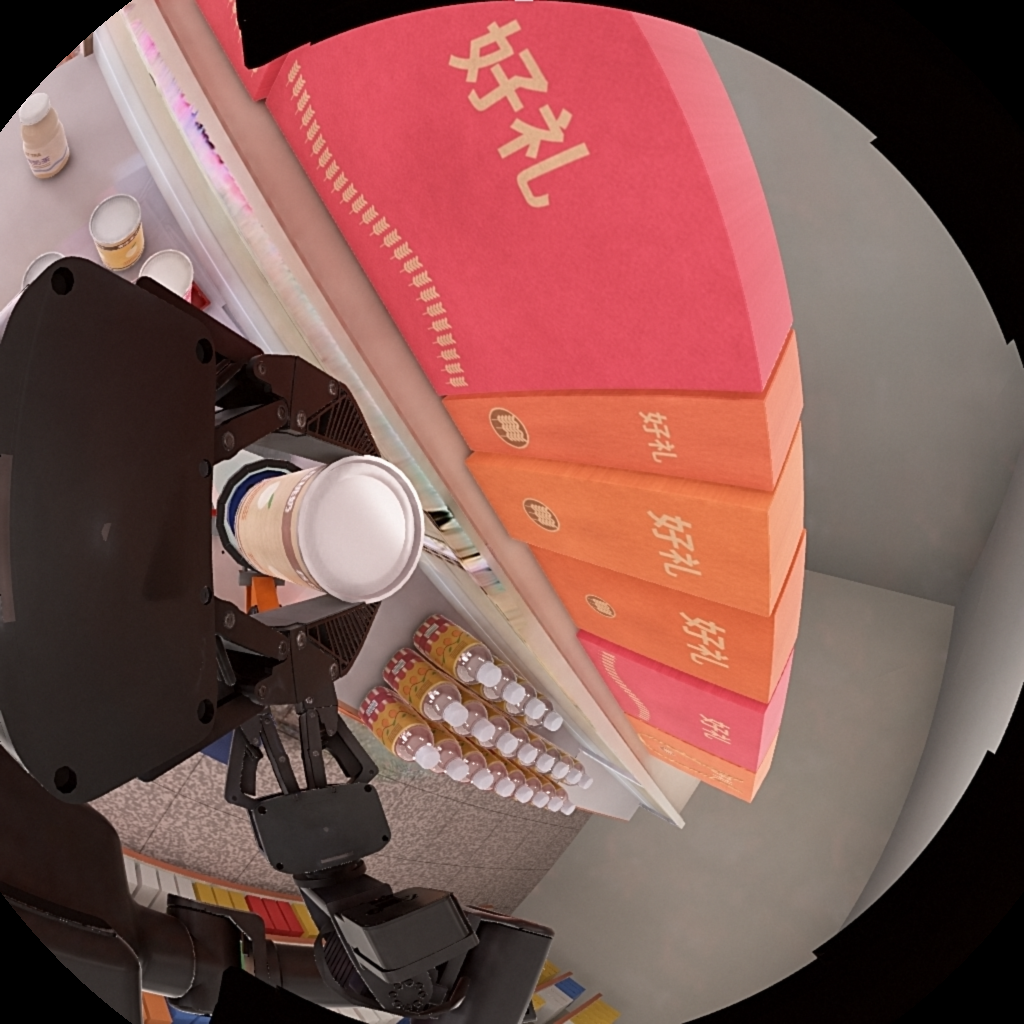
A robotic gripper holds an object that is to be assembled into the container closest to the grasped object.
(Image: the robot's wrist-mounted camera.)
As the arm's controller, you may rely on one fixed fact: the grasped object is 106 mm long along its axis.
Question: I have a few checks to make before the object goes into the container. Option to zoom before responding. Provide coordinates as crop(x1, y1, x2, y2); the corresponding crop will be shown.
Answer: crop(120, 420, 420, 720)
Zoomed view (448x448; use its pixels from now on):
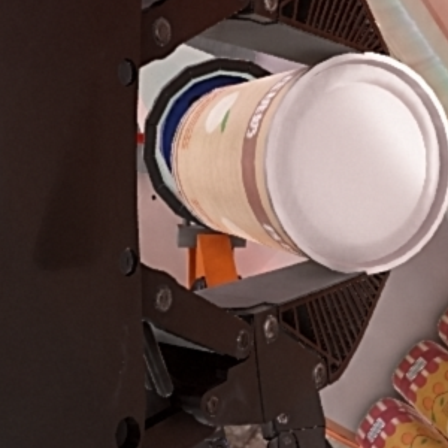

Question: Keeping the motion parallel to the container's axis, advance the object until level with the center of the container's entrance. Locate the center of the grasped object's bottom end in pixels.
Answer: (227, 146)

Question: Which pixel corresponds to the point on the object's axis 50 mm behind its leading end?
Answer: (287, 161)

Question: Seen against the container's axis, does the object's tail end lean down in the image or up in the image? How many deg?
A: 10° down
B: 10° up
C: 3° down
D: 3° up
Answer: B

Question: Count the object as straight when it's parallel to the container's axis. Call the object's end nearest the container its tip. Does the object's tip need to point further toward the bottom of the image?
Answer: No

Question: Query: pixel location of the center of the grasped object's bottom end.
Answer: (240, 159)

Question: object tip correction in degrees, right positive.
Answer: 9

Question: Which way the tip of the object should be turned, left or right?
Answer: It should be turned to the right.

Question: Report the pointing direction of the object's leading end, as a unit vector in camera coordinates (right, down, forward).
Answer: [-0.76, 0.02, 0.65]

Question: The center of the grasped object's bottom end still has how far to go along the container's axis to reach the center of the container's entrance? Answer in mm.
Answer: Can't tell exactly at this size: probably 23 to 55 mm. A closer look would settle it.

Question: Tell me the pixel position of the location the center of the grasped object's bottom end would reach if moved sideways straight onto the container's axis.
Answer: (239, 158)

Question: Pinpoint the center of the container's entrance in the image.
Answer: (226, 145)

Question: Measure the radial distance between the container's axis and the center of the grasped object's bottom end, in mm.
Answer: 1 mm
